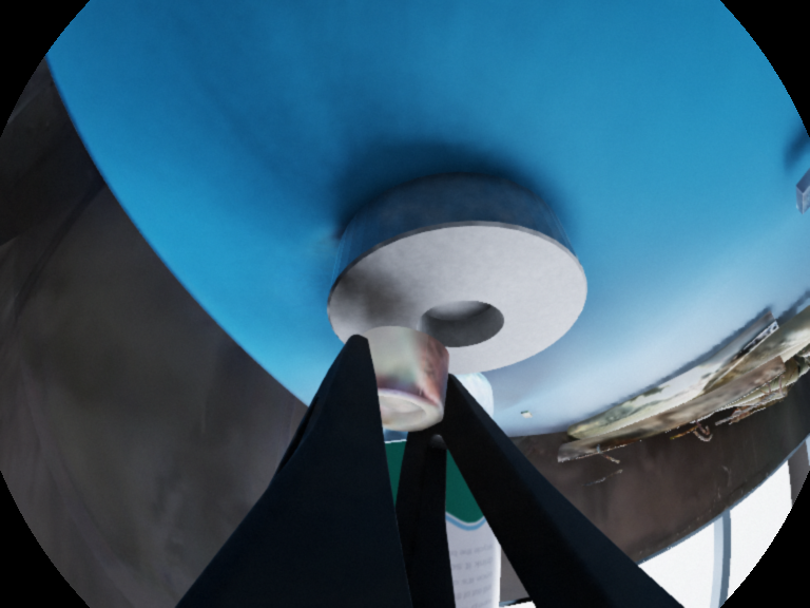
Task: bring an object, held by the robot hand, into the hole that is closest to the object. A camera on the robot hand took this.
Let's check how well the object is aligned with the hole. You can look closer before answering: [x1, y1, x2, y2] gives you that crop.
[220, 200, 520, 500]
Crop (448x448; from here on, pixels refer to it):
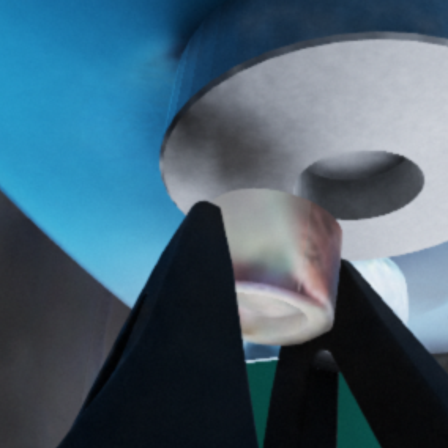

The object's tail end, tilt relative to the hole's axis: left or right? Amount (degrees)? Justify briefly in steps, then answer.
Leading end at (273, 230)
10 mm back along its center line: (262, 287)
If it were straight, that would be at (272, 290)
The difference has a component of 9.2 px left
At about 6.81 px/mm, that's 9.2 / 6.81 = 1.4 mm
Its tail end leans asin(1.4 / 10) = 8° that way, so its leading end points right
=> left, 8°

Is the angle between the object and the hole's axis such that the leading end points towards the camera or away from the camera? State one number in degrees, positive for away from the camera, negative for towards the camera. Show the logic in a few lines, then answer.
Leading end at (273, 230)
10 mm back along its center line: (262, 287)
If it were straight, that would be at (272, 290)
The difference has a component of 2.4 px towards the camera
At about 2.27 px/mm, that's 2.4 / 2.27 = 1.1 mm
Its tail end leans asin(1.1 / 10) = 6° that way, so its leading end points away from the camera
=> +6

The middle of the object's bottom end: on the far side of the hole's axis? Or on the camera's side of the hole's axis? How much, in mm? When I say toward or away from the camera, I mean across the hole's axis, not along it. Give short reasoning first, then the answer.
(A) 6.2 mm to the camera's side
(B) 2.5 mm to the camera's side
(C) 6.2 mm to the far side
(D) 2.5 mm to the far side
Leading end at (273, 230), hole at (358, 189)
Gap along the axis ≈ 8.3 mm
Pushed straight in, it lands at (273, 185)
Its miss has a component of 7.7 px towards the camera
Scale that way ≈ 3.09 px/mm
Offset = 7.7 / 3.09 = 2.5 mm
=> B

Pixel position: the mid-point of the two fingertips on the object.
(258, 256)

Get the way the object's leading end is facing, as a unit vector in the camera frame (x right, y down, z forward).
[0.16, -0.75, 0.65]

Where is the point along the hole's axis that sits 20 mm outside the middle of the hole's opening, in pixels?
(368, 302)

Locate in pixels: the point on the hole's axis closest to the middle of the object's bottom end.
(362, 233)
